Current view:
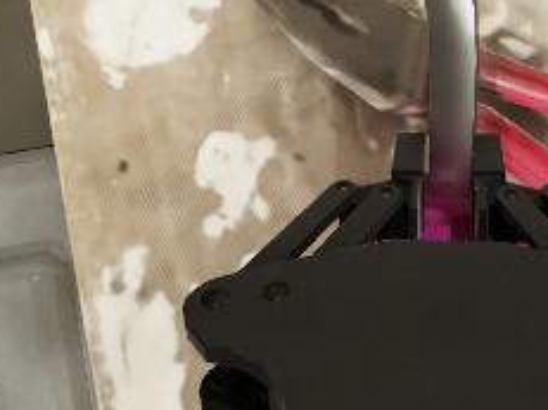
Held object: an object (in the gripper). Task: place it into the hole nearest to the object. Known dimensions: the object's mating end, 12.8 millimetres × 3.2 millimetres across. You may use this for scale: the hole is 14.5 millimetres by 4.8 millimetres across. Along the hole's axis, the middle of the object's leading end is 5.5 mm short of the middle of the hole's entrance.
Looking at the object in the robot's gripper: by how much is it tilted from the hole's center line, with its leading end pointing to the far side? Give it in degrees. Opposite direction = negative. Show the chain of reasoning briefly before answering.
If it were straight, the object would be seen about 60° from end-on
It's seen about 52° from end-on
Its tail end leans 60 - 52 = 8° to the near side, so its leading end points to the far side
Answer: 8

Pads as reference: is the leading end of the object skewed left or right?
Right

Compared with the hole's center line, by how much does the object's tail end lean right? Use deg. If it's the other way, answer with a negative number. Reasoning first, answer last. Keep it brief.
Leading end at (449, 195)
50 mm back along its center line: (438, 23)
If it were straight, that would be at (450, 15)
The difference has a component of 12.0 px left
At about 4.18 px/mm, that's 12.0 / 4.18 = 2.9 mm
Its tail end leans asin(2.9 / 50) = 3° that way, so its leading end points right
Answer: -3

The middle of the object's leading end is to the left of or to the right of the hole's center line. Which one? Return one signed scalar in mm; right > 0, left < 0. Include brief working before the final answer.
Leading end at (449, 195), hole at (449, 220)
Gap along the axis ≈ 5.5 mm
Pushed straight in, it lands at (449, 212)
Its miss has a component of 0.5 px left
Scale that way ≈ 3.7 px/mm
Offset = 0.5 / 3.7 = 0.1 mm
Answer: -0.1

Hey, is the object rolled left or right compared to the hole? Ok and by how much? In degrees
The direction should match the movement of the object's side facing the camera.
Left, 14 degrees

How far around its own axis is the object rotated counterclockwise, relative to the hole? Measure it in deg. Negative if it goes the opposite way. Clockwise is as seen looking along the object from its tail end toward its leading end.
-14

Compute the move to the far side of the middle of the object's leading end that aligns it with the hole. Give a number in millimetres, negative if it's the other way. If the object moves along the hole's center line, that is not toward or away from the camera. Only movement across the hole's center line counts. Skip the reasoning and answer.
-3.9

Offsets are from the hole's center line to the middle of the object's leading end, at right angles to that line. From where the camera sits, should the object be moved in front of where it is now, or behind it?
in front
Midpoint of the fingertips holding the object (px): (447, 158)
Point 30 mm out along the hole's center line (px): (450, 117)
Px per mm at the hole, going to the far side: 2.1
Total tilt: 8 degrees
